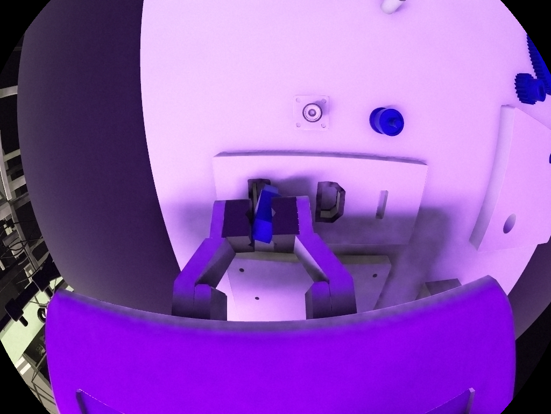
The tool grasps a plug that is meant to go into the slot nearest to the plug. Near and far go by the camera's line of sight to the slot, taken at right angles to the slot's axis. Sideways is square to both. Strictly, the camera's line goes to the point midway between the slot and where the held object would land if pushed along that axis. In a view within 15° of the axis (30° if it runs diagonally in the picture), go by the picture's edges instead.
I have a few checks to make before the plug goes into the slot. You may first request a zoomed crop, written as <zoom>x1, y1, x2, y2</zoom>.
<zoom>210, 140, 310, 240</zoom>
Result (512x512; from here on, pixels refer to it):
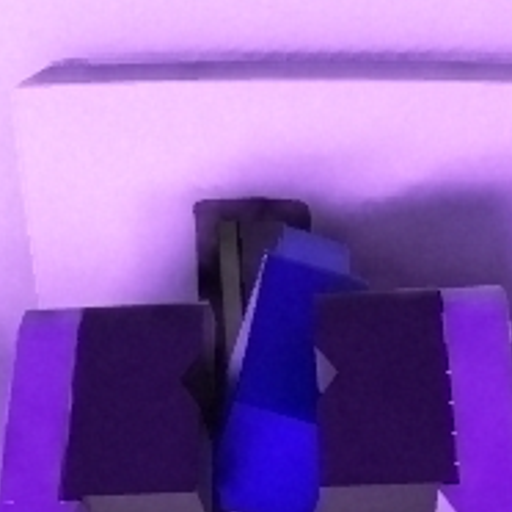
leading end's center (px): [286, 318]
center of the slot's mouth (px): [256, 309]
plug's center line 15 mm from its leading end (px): [278, 393]
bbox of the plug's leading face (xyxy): [229, 224, 347, 405]
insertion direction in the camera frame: [0.13, -0.44, 0.89]
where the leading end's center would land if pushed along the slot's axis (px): [293, 301]
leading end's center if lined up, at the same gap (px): [248, 326]

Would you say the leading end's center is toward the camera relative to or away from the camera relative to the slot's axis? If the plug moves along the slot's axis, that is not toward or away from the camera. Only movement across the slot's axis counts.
toward

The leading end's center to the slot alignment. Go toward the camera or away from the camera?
away

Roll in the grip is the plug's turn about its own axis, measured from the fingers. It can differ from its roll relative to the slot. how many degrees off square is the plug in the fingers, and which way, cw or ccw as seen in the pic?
21° cw

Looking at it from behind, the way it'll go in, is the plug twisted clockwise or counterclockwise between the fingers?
clockwise

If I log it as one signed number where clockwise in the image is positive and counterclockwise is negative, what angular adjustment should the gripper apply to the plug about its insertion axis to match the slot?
-20°

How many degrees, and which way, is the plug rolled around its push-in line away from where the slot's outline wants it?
20° clockwise.

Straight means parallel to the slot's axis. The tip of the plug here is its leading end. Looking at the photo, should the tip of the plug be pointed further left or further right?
It should be pointed further right.

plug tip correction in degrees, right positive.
7
